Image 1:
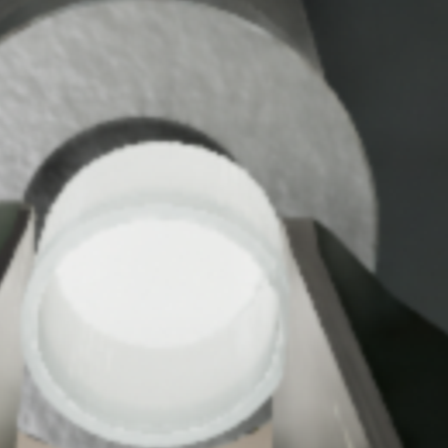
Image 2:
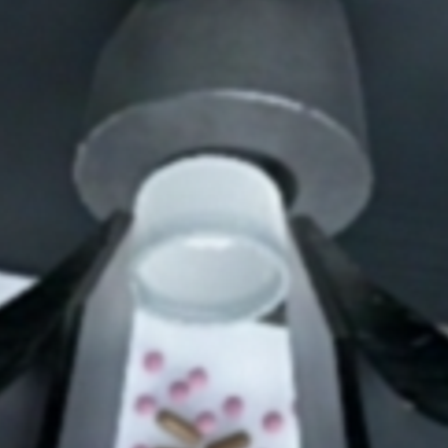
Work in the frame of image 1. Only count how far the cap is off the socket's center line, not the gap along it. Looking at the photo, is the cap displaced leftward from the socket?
No
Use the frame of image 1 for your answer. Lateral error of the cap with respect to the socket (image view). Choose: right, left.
Right
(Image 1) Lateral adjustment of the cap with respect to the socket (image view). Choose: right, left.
Left
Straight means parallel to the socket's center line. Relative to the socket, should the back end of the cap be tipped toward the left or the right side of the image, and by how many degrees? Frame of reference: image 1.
Toward the right side, 3 degrees
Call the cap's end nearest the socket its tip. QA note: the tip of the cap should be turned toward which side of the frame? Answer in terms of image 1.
Left
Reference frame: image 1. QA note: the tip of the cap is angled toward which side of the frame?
Right
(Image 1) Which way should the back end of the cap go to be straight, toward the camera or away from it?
Toward the camera, by 8°.
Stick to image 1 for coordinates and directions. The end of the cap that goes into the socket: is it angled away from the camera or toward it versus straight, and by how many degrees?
Toward the camera, 8°
